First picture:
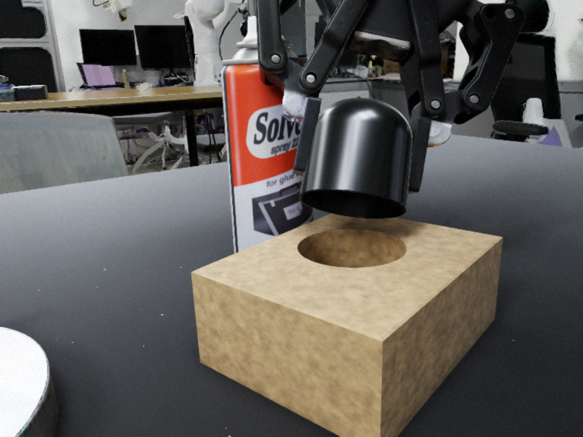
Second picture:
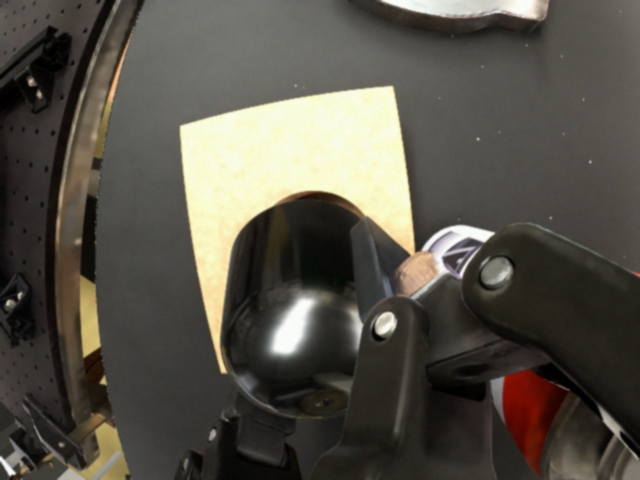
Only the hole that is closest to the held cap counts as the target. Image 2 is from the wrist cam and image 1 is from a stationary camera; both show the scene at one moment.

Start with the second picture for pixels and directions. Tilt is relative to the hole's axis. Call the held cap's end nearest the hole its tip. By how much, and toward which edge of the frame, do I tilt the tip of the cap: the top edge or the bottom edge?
27° toward the bottom edge
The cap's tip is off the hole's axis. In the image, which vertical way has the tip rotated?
Up
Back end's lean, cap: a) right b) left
a
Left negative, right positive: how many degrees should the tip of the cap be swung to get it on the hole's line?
12°
